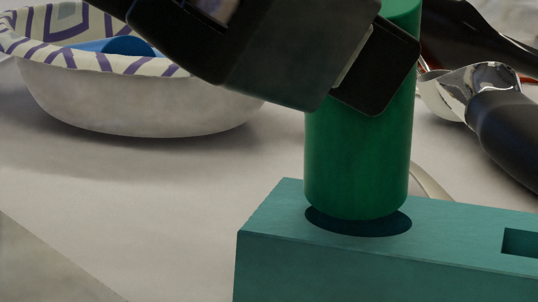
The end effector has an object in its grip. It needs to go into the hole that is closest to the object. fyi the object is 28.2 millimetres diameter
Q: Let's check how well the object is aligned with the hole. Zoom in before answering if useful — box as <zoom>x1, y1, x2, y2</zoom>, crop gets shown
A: <zoom>270, 70, 490, 290</zoom>
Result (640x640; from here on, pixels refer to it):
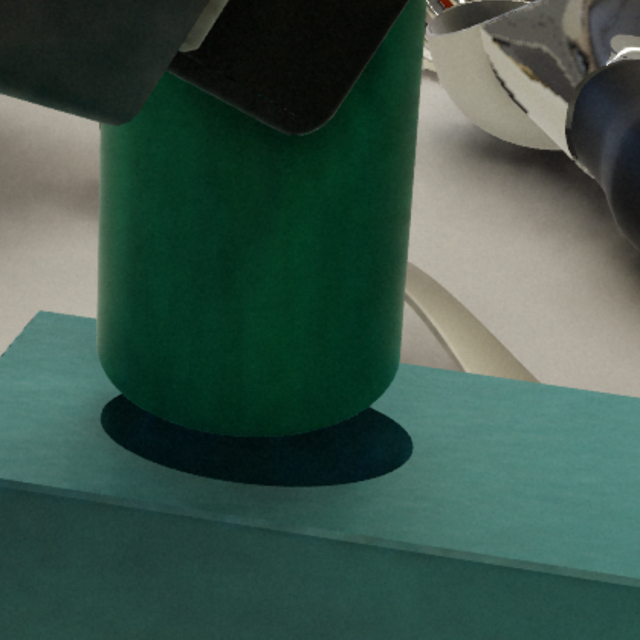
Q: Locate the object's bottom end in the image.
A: (247, 351)
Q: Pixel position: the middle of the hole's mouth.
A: (256, 430)
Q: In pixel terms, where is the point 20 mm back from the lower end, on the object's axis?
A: (256, 168)
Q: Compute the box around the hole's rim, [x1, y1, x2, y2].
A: [100, 378, 412, 486]
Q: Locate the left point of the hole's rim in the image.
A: (100, 414)
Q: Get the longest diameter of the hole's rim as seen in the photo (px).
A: 313 px
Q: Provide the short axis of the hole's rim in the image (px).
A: 103 px
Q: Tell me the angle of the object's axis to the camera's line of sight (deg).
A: 56 degrees
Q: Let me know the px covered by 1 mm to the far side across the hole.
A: 3.6
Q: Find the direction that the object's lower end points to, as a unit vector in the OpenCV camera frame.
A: [0.00, 0.84, 0.54]
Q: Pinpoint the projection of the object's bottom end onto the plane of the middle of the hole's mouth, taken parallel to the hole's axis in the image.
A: (240, 420)
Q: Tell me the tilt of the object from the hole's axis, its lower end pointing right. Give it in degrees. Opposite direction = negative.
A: 2
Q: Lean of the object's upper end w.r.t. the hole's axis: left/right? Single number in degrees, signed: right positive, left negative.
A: -2
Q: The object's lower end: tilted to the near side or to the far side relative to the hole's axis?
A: Far side
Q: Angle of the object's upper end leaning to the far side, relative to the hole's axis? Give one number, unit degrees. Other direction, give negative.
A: -16
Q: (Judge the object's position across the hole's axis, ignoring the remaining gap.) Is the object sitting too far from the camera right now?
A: Yes
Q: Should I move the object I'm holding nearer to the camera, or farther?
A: I should move it nearer.
